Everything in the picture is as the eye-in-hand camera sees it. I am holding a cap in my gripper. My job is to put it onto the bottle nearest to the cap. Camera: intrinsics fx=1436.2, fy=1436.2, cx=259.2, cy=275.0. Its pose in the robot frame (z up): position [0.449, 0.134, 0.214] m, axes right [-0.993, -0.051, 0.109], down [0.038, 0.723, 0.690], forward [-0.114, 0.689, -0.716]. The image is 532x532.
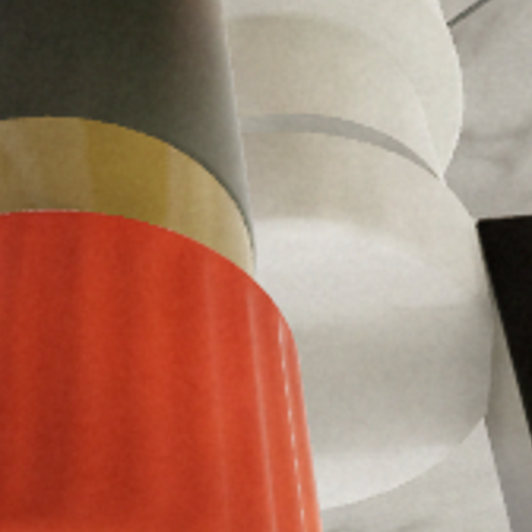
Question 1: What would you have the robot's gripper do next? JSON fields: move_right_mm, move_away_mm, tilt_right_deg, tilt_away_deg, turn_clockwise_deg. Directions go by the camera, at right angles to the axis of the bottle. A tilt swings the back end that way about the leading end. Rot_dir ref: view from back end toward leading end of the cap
{"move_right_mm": 0.9, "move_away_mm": -1.7, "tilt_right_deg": 4, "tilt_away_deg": -1, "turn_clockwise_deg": 0}
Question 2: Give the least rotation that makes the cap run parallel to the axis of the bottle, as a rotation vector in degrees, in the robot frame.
[2, -3, 0]
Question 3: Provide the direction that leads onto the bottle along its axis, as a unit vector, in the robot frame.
[0.00, 0.00, -1.00]
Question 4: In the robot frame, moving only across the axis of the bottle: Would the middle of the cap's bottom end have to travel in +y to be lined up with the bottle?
no
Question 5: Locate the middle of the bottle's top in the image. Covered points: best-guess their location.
[275, 261]
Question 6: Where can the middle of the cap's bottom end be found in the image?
[271, 292]
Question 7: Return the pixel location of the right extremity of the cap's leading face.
[485, 266]
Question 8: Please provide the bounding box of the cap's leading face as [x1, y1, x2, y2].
[57, 128, 485, 424]
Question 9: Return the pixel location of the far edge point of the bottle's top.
[294, 382]
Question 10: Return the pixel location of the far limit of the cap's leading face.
[294, 424]
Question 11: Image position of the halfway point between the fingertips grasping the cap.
[272, 294]
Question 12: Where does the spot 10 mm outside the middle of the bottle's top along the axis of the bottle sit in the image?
[286, 325]
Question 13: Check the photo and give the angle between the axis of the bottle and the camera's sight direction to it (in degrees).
43.8°
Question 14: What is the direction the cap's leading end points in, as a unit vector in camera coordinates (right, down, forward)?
[-0.05, -0.71, 0.70]
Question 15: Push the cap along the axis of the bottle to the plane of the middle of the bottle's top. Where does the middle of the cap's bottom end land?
[268, 273]
